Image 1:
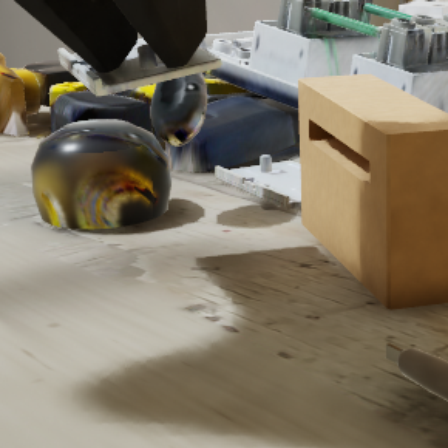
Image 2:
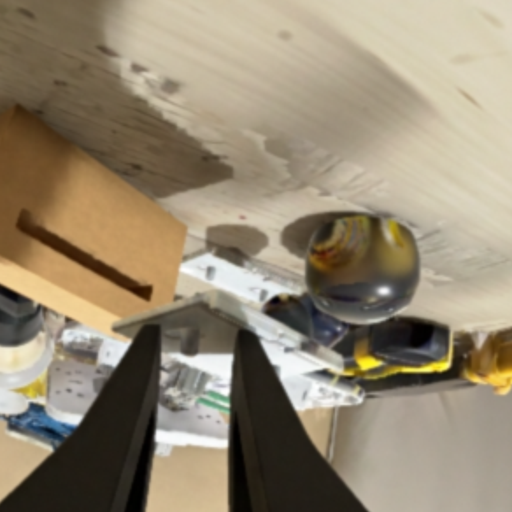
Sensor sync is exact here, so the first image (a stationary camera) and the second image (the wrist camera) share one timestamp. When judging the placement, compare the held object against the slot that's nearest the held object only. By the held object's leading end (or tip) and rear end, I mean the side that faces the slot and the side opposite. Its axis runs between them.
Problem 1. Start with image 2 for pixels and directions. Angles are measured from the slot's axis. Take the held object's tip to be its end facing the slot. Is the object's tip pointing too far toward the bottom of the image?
Yes
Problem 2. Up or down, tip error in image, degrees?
Down 9°
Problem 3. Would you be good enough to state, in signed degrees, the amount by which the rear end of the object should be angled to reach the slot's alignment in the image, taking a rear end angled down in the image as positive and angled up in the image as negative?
+9°
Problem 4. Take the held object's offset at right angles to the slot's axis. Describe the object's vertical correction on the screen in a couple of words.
Move it up
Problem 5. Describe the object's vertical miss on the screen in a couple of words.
Too far down
